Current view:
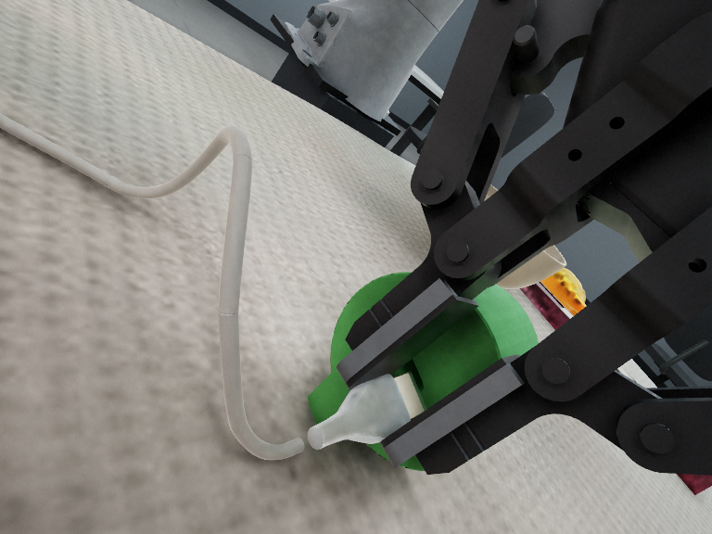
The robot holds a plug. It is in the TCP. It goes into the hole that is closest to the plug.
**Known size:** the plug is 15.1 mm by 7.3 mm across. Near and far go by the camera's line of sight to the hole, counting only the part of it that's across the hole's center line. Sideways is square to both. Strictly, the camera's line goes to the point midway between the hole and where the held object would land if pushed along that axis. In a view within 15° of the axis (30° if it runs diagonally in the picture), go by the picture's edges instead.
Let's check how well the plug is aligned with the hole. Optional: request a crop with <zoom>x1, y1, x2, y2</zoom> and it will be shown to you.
<zoom>250, 290, 480, 520</zoom>
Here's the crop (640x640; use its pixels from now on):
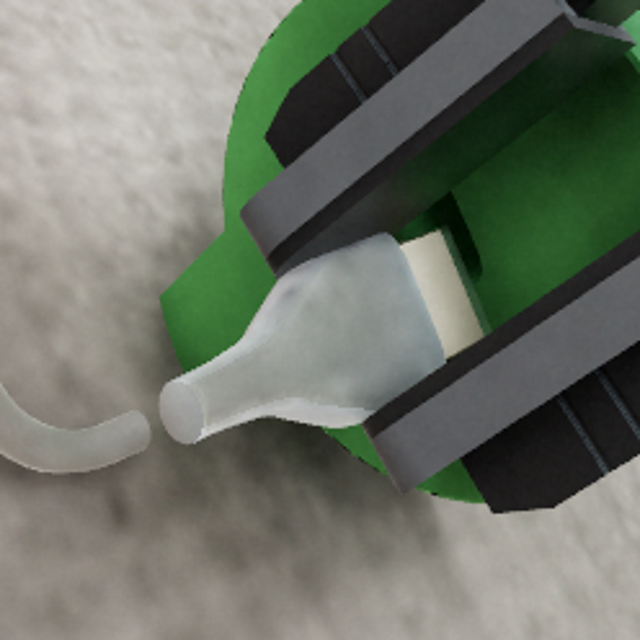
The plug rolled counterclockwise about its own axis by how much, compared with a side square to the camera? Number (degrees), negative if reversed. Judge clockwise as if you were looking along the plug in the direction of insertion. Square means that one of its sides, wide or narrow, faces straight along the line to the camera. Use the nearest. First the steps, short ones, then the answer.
Across its leading end, its midline runs from [437, 228] to [483, 337]
Square to the camera, that would run from [435, 229] to [485, 336]
So it's rolled about 3° clockwise
Answer: -3
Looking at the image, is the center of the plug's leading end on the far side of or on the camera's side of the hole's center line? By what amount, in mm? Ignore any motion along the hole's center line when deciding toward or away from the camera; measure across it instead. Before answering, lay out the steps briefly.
Leading end at [460, 282], hole at [430, 221]
Gap along the axis ≈ 2.1 mm
Pushed straight in, it lands at [469, 278]
Its miss has a component of 15.3 px towards the camera
Scale that way ≈ 7.82 px/mm
Offset = 15.3 / 7.82 = 2.0 mm
Answer: 2.0 mm to the camera's side
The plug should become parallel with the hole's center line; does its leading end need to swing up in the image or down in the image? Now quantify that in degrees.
1° down
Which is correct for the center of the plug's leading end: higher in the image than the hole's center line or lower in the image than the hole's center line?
Lower
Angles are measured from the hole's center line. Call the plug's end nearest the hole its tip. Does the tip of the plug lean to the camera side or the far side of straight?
It leans to the camera side, by 2°.
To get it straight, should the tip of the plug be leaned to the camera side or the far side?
Lean it 2° to the far side.
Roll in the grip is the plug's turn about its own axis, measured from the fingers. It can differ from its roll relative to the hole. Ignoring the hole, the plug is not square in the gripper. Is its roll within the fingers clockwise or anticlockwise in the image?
Clockwise
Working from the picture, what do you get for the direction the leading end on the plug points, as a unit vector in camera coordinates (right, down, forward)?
[0.60, 0.00, 0.80]
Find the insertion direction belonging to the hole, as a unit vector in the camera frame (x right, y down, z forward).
[0.59, 0.02, 0.81]
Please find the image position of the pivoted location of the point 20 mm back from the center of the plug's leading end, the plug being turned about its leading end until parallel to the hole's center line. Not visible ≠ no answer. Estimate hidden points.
[358, 327]
